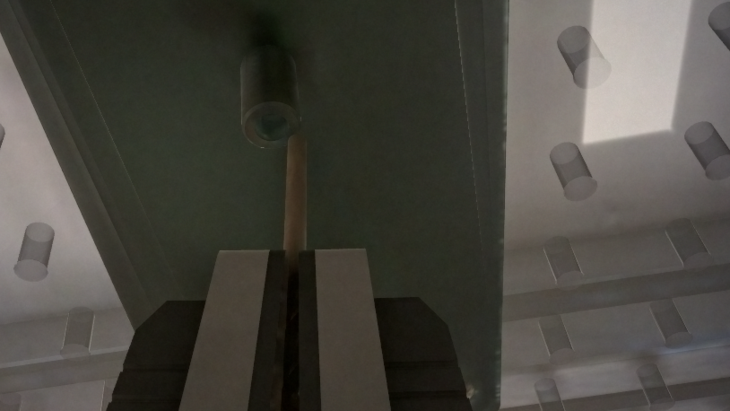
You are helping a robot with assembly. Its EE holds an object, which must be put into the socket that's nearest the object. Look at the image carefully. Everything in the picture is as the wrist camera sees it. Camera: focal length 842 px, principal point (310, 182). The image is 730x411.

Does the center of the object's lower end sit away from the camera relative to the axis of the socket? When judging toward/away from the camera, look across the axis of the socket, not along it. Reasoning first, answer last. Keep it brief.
Leading end at (297, 141), socket at (271, 127)
Gap along the axis ≈ 2.0 mm
Pushed straight in, it lands at (296, 131)
Its miss has a component of 5.8 px away from the camera
Scale that way ≈ 5.91 px/mm
Offset = 5.8 / 5.91 = 1.0 mm
Answer: Yes

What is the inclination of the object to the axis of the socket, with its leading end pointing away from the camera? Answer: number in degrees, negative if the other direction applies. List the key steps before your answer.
Leading end at (297, 141)
30 mm back along its center line: (293, 294)
If it were straight, that would be at (314, 319)
The difference has a component of 24.0 px toward the camera
At about 6.22 px/mm, that's 24.0 / 6.22 = 3.9 mm
Its back end leans asin(3.9 / 30) = 7° that way, so its leading end points away from the camera
Answer: 7

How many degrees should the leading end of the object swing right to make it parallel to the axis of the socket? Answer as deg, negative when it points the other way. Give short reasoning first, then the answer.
Leading end at (297, 141)
30 mm back along its center line: (293, 294)
If it were straight, that would be at (314, 319)
The difference has a component of 18.6 px left
At about 9.59 px/mm, that's 18.6 / 9.59 = 1.9 mm
Its back end leans asin(1.9 / 30) = 4° that way, so its leading end points right
Answer: -4
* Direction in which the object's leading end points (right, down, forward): [0.00, -0.57, 0.82]
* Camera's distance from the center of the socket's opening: 11.2 cm
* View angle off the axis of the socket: 38 degrees
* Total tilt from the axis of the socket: 8 degrees
